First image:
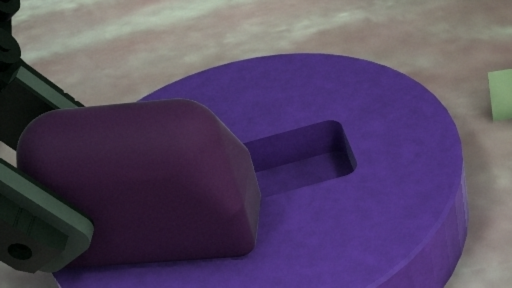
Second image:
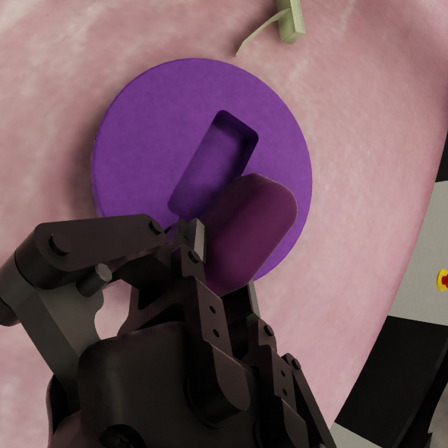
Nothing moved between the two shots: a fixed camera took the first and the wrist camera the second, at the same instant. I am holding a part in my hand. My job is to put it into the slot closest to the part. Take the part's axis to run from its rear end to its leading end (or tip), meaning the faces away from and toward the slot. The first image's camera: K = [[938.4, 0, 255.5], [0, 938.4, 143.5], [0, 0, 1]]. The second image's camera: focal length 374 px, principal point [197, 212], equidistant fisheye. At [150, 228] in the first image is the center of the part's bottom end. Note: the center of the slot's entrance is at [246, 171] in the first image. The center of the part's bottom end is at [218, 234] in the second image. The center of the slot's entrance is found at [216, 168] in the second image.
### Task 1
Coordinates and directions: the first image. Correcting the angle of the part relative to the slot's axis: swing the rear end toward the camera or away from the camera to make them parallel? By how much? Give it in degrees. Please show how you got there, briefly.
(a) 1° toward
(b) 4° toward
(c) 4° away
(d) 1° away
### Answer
If it were straight, the part would be seen about 51° from end-on
It's seen about 47° from end-on
Its rear end leans 51 - 47 = 4° toward the camera, so its leading end points away from the camera
Final answer: c

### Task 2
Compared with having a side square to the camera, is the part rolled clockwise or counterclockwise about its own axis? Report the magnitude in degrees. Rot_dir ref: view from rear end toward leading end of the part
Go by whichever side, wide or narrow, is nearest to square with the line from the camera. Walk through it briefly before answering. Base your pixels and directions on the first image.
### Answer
Across its leading end, its midline runs from [47, 236] to [259, 220]
Square to the camera, that would run from [45, 270] to [253, 188]
So it's rolled about 25° clockwise
Final answer: 25° clockwise

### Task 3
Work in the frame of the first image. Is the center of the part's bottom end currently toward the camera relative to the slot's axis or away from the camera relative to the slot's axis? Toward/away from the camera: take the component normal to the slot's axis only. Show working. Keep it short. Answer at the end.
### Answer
The first image: leading end at [150, 228], slot at [246, 171]
The second image: leading end at [218, 234], slot at [216, 168]
Let g be the gap along the axis, d the offset away from the first image's camera, and s the offset to the right in the first image
s ≈ -32.1 mm
In the first image it looks -8.1 mm out along the axis: 0.79 g + 0.61 d + 0.04 s = -8.1
In the second image it looks -12.5 mm out along the axis: 0.44 g - 0.6 d + 0.67 s = -12.5
Solving: g = 1.9 mm, d = -13.6 mm
Final answer: toward

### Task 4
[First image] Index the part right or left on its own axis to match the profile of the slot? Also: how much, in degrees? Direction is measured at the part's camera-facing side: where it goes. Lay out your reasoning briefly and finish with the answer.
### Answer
Across its leading end, its midline runs from [47, 236] to [259, 220]
Matched to the slot, that would run from [43, 256] to [257, 201]
So it's rolled about 14° left
Final answer: 14° right

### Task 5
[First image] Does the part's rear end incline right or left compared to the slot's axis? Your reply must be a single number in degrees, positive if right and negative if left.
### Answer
1

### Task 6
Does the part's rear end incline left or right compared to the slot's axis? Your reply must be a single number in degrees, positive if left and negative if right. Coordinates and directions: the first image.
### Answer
-1
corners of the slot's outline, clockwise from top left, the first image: [140, 171], [338, 116], [360, 171], [145, 230]
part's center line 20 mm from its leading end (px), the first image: [131, 178]
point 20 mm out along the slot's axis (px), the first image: [230, 119]
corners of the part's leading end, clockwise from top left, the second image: [238, 173], [269, 209], [196, 299], [159, 262]
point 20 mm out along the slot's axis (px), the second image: [232, 161]
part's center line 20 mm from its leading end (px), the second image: [237, 234]
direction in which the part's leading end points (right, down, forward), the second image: [-0.41, 0.05, 0.91]
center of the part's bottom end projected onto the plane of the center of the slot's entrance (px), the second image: [216, 234]
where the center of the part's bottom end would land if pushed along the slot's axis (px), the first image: [153, 234]

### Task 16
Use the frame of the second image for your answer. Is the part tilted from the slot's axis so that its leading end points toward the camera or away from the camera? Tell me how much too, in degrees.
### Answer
3° toward

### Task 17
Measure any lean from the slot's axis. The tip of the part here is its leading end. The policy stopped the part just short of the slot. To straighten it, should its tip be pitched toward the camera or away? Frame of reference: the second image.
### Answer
Its tip should be pitched away from the camera.
